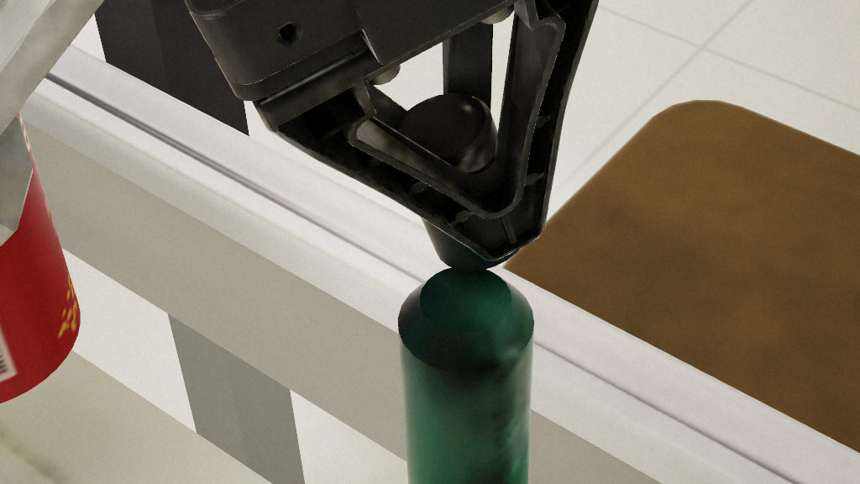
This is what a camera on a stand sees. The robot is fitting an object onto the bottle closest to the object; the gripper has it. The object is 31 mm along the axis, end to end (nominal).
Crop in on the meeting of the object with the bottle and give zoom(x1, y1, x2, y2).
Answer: zoom(310, 100, 640, 430)
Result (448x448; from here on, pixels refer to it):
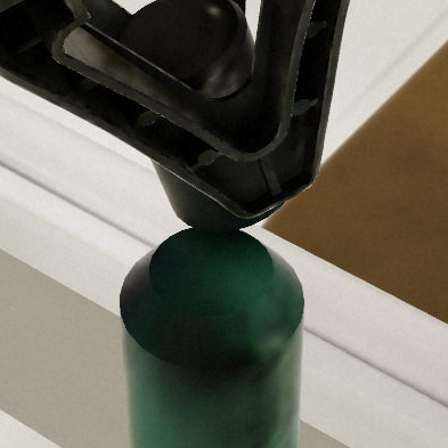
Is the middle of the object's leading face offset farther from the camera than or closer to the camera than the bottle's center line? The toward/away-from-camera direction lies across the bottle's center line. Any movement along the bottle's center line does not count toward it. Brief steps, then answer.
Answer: Lower end at (233, 181), bottle at (211, 269)
Gap along the axis ≈ 3.7 mm
Pushed straight on, it lands at (233, 197)
Its miss has a component of 71.7 px farther from the camera
Scale that way ≈ 4.66 px/mm
Offset = 71.7 / 4.66 = 15.4 mm
So: farther
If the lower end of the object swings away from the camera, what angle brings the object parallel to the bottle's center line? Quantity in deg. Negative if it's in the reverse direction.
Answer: -2
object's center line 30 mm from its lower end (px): (177, 42)
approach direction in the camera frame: [0.03, 0.71, 0.70]
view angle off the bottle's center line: 43 degrees
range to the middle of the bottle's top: 28.1 cm
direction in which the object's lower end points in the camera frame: [0.29, 0.66, 0.69]
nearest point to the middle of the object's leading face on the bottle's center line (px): (211, 253)
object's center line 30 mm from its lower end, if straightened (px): (233, 32)
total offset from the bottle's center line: 15.8 mm
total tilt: 16 degrees
